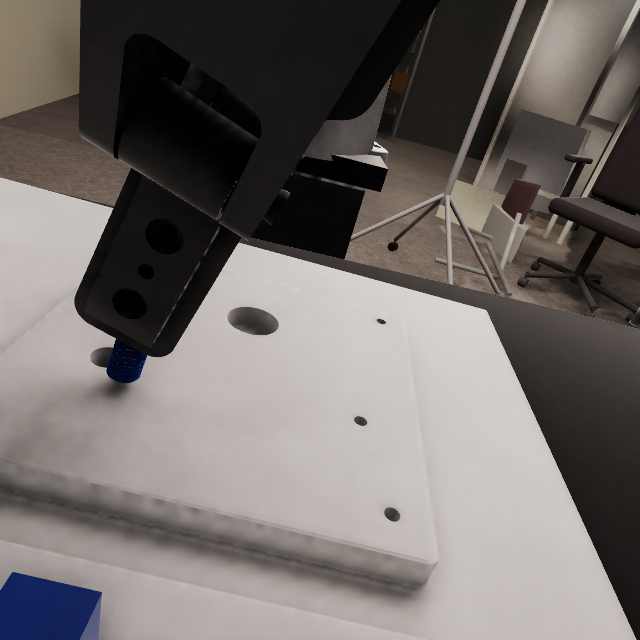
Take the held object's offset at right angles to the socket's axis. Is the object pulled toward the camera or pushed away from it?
pulled
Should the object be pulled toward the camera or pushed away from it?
pushed
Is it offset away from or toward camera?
Toward
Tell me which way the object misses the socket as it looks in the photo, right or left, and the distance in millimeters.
Right, 3.9 millimeters
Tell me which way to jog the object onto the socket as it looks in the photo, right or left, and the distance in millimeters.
Left, 3.9 millimeters
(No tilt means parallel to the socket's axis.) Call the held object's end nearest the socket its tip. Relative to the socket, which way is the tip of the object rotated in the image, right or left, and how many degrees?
Left, 9 degrees
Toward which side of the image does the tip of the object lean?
Left
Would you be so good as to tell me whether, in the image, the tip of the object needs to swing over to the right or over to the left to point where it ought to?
It needs to swing 9° over to the right.
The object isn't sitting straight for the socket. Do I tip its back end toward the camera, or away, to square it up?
Away
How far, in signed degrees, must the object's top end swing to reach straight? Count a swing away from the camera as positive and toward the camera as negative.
+4°
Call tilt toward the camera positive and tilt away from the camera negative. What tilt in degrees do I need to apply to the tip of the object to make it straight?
+4°
